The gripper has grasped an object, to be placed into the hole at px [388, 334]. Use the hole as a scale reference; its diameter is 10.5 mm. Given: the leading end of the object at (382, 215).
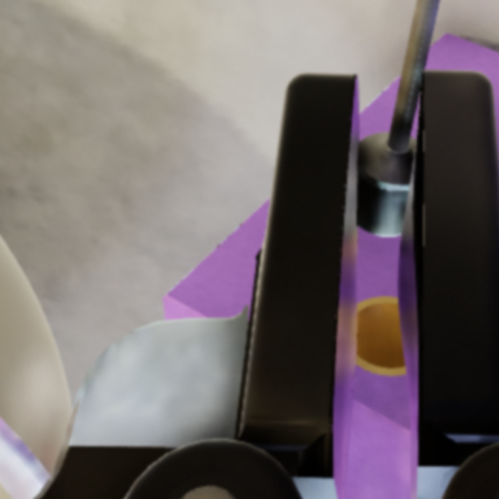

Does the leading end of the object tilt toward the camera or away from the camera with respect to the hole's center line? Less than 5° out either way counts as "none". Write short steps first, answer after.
If it were straight, the object would be seen about 46° from end-on
It's seen about 48° from end-on
Its back end leans 48 - 46 = 2° away from the camera, so its leading end points toward the camera
So: none
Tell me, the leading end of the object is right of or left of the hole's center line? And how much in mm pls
left, 2.2 mm
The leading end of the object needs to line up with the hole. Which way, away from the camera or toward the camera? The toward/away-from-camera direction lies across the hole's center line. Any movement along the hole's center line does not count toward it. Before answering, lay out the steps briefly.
Leading end at (382, 215), hole at (388, 334)
Gap along the axis ≈ 27.6 mm
Pushed straight in, it lands at (365, 380)
Its miss has a component of 48.4 px toward the camera
Scale that way ≈ 6.5 px/mm
Offset = 48.4 / 6.5 = 7.4 mm
So: away
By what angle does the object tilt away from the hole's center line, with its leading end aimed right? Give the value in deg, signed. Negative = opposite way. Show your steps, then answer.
Leading end at (382, 215)
20 mm back along its center line: (416, 55)
If it were straight, that would be at (399, 55)
The difference has a component of 16.8 px right
At about 10.98 px/mm, that's 16.8 / 10.98 = 1.5 mm
Its back end leans asin(1.5 / 20) = 4° that way, so its leading end points left
So: -4
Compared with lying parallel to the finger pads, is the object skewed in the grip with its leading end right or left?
left
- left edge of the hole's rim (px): (347, 329)
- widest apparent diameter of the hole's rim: 83 px
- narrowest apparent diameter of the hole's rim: 65 px
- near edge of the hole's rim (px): (385, 368)
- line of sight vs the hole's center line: 40°
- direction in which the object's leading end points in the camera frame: [-0.15, 0.78, 0.60]
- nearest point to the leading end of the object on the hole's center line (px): (408, 170)
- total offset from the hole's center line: 7.8 mm
